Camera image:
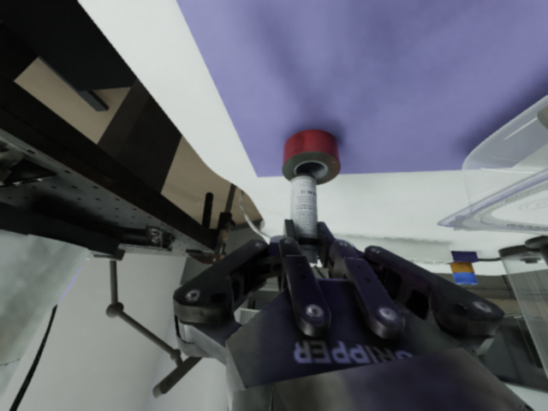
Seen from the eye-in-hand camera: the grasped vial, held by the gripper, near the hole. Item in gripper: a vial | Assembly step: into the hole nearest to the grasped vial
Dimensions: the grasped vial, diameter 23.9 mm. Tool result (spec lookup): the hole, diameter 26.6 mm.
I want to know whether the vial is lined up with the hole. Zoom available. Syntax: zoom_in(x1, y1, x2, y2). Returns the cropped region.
zoom_in(210, 140, 380, 310)
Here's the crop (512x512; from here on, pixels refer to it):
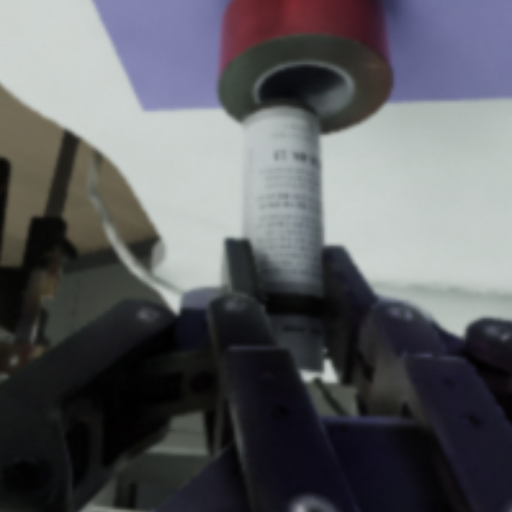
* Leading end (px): (280, 116)
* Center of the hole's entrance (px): (303, 93)
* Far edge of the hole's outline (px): (302, 117)
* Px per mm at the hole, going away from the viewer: 2.0
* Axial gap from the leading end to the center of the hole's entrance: 2 mm
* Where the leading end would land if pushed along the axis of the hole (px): (280, 111)
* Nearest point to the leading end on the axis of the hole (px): (303, 98)
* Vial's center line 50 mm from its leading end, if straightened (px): (278, 267)

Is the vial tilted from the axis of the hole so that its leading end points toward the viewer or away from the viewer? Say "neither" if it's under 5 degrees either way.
neither

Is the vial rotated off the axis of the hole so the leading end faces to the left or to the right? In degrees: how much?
Left, 1 degree

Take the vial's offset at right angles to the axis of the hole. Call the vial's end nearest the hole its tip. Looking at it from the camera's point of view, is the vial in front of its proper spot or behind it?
behind

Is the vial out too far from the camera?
Yes
